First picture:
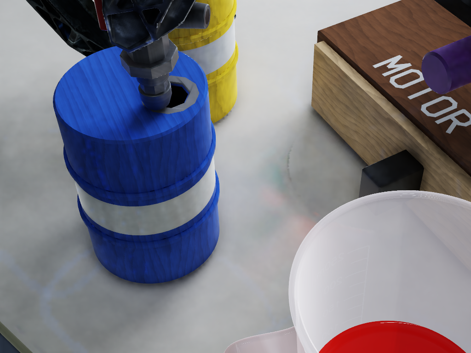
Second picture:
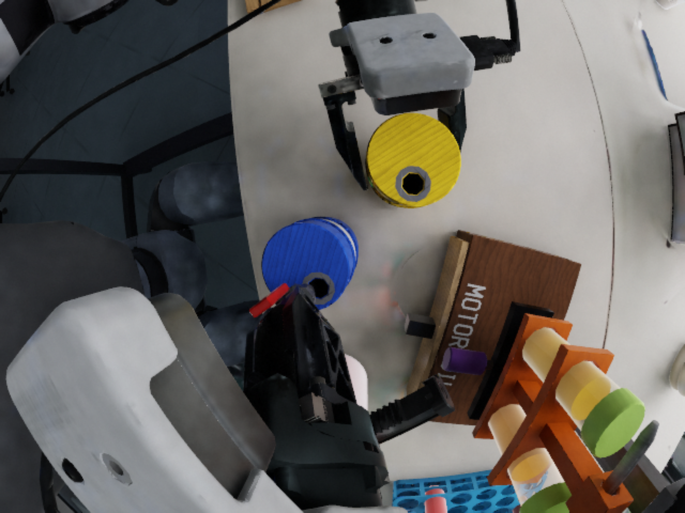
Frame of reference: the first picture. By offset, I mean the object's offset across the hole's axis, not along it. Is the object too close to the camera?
Yes.
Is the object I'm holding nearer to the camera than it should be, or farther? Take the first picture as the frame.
It's nearer than it should be.
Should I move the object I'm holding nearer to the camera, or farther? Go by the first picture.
I should move it farther.
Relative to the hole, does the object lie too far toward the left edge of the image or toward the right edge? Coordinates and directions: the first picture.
It lies too far toward the left edge.
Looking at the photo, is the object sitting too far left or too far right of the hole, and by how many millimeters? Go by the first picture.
Too far left, 5.1 mm
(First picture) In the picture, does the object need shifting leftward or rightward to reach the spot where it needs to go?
It needs shifting rightward.
